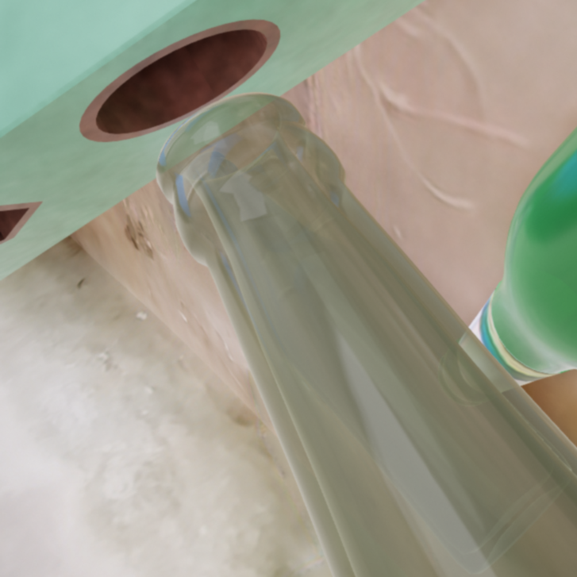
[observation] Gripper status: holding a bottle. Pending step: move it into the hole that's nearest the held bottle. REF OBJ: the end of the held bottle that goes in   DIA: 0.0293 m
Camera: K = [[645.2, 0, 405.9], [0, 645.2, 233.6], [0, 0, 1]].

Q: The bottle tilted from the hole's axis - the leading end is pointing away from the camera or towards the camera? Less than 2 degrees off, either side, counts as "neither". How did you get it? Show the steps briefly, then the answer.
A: If it were straight, the bottle would be seen about 78° from end-on
It's seen about 58° from end-on
Its tail end leans 78 - 58 = 20° towards the camera, so its leading end points away from the camera
So: Away
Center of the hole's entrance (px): x=185, y=84
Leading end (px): x=226, y=142
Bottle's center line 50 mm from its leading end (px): x=378, y=385
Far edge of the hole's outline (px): x=200, y=106
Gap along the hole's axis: 12.3 mm
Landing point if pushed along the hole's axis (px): x=188, y=81
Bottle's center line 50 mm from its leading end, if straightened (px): x=375, y=382
